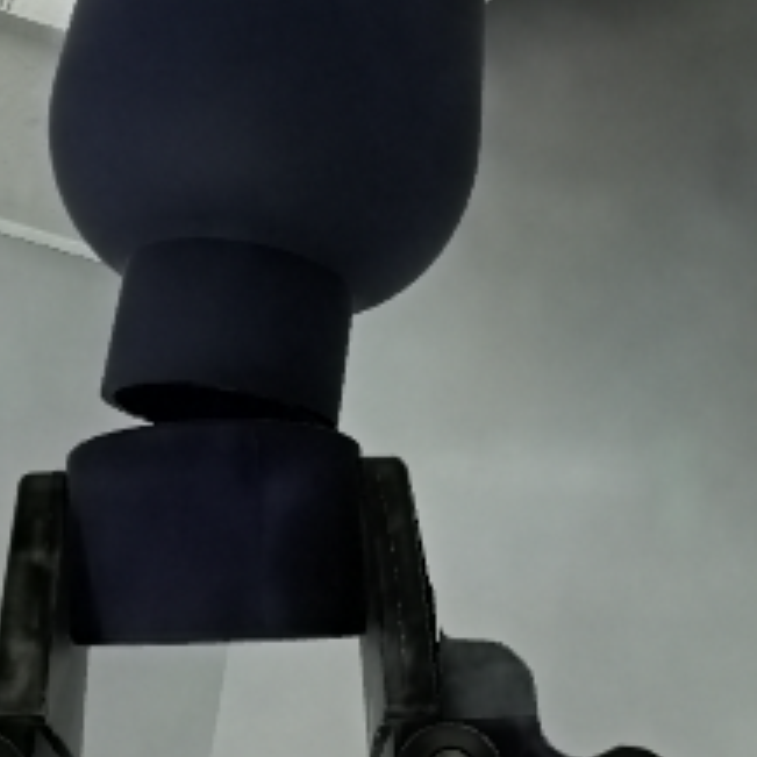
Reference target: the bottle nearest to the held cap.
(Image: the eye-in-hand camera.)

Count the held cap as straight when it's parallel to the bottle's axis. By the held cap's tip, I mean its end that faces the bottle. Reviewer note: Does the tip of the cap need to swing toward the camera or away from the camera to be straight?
The tip needs to swing 2° toward the camera.

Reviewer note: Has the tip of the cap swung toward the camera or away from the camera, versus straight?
The tip has swung 2° away from the camera.

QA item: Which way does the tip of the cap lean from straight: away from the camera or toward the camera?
The tip leans 2° away from the camera.

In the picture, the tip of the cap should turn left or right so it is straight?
right
